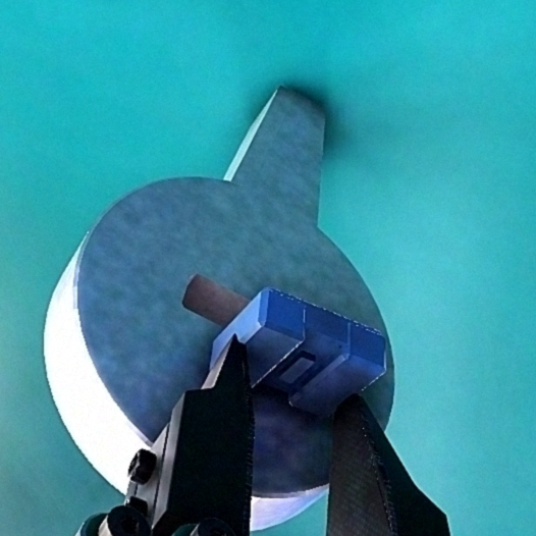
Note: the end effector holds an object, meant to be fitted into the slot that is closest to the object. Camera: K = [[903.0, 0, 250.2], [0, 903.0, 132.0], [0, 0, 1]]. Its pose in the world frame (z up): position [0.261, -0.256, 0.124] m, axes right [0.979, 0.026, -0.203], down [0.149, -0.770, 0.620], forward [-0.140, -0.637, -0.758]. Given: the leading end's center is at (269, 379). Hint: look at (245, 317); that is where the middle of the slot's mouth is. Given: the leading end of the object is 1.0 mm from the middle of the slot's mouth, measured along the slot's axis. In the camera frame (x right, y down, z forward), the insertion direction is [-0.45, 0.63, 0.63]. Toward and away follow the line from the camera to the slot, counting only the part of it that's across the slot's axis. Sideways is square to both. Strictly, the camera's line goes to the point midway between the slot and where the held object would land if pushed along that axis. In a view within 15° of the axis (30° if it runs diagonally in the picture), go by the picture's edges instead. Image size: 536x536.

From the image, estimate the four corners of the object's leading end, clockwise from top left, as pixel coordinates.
(212, 336), (328, 381), (327, 421), (206, 376)
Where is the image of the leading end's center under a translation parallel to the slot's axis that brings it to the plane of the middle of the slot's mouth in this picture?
(267, 381)
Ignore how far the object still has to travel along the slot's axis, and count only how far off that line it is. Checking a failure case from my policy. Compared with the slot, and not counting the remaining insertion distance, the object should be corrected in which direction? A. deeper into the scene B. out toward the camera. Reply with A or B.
A
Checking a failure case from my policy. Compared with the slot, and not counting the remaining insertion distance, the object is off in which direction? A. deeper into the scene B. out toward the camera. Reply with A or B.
B
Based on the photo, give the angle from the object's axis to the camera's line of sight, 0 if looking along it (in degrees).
40°
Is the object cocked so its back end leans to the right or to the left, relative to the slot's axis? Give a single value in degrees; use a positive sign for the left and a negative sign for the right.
-1
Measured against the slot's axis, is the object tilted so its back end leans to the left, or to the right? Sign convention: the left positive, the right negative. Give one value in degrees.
-1
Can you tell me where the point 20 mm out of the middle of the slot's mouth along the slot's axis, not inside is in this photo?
(286, 270)
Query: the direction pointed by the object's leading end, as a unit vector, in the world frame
[-0.45, -0.89, -0.01]
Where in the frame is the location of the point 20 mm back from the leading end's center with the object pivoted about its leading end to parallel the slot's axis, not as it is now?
(315, 334)
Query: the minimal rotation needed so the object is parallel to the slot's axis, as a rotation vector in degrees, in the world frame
[-1, 0, 1]
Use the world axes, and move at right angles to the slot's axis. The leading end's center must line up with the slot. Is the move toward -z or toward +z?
-z
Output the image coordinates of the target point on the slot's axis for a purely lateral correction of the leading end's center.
(247, 315)
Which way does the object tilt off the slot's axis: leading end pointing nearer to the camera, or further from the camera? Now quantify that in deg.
0°
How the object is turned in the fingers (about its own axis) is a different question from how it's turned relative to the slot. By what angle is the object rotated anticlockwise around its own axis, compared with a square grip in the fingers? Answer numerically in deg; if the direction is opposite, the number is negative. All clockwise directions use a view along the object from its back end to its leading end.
7
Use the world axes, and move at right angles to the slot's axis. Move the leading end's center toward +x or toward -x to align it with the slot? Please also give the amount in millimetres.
-x, 8 mm
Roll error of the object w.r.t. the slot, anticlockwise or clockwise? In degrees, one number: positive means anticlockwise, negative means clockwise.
7
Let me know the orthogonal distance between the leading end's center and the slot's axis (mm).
16 mm
